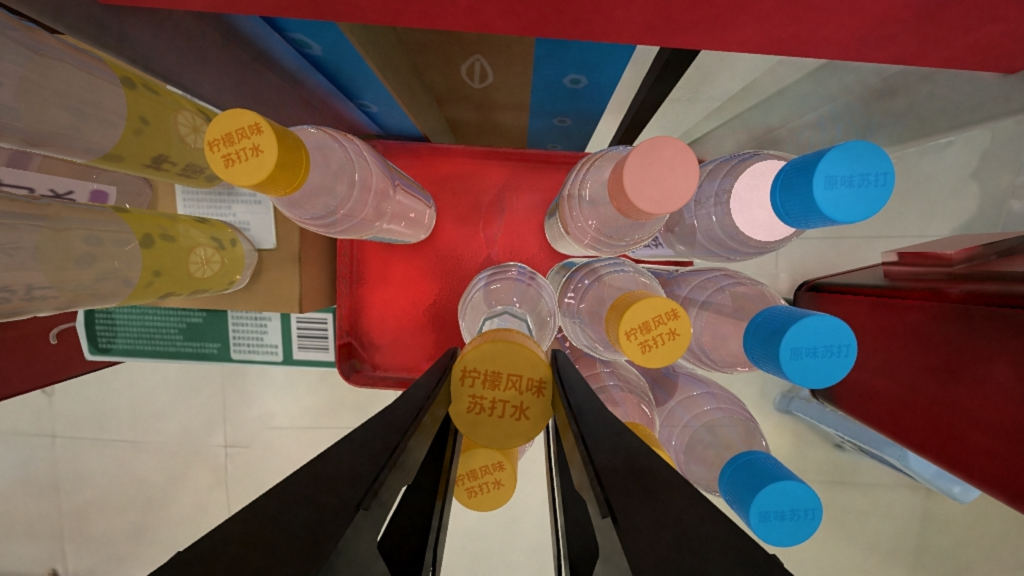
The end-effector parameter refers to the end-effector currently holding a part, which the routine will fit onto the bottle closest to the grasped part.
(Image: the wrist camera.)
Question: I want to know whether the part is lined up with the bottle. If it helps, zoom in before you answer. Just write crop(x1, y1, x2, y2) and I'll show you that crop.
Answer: crop(400, 270, 600, 470)
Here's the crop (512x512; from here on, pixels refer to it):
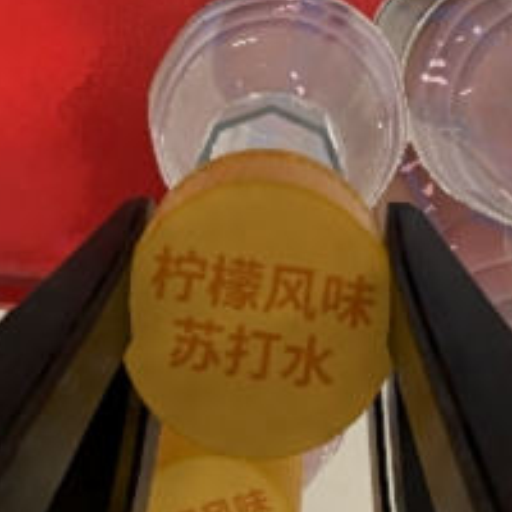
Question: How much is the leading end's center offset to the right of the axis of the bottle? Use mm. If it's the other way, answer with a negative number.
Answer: 0.9
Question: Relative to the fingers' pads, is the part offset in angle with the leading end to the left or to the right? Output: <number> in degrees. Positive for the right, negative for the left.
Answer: -1
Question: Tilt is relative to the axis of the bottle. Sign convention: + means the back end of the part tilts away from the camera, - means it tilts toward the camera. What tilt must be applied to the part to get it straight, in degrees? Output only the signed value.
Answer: +5
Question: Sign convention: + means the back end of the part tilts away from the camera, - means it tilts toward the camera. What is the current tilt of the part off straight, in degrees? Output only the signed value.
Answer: -5
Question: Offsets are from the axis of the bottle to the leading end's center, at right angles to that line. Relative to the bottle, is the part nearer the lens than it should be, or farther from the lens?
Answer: Farther
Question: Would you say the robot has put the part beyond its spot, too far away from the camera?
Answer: Yes
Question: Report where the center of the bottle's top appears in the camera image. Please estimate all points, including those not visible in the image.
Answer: (269, 182)
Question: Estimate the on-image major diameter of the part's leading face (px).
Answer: 246 px
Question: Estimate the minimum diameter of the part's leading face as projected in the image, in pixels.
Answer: 243 px
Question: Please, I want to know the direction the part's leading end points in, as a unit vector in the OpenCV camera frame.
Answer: [0.00, -0.01, 1.00]
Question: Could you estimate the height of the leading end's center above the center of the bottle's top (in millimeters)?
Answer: 29.0 mm
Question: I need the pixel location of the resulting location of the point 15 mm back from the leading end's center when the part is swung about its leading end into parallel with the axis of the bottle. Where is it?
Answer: (257, 321)
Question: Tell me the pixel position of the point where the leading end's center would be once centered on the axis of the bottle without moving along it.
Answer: (260, 243)
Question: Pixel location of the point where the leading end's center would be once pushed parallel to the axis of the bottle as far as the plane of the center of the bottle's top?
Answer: (271, 204)
